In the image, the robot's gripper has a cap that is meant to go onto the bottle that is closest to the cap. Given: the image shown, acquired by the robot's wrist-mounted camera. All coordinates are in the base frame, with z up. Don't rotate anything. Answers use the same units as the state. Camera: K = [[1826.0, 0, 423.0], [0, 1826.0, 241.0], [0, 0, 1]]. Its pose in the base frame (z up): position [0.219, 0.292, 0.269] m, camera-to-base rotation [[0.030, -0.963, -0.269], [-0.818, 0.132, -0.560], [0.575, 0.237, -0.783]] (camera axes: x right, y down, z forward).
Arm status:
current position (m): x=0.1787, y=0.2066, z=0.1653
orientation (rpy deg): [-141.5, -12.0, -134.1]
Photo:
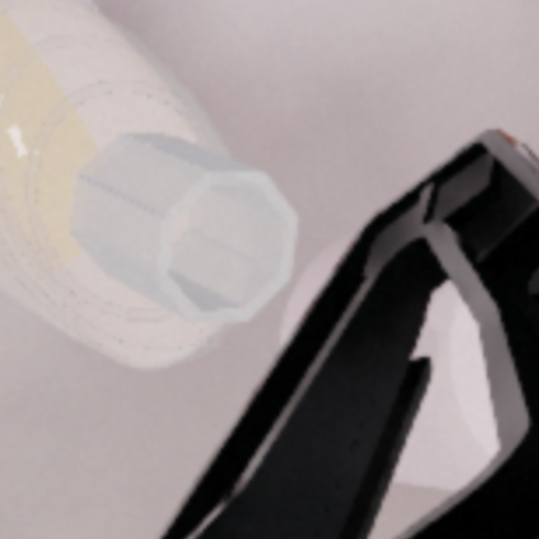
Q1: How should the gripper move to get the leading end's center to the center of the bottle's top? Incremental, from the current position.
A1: x=-0.0008, y=-0.0050, z=-0.0364
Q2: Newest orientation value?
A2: [-141.5, -12.0, -134.1]
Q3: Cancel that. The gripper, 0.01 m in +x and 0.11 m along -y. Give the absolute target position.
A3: x=0.1887, y=0.0966, z=0.1653
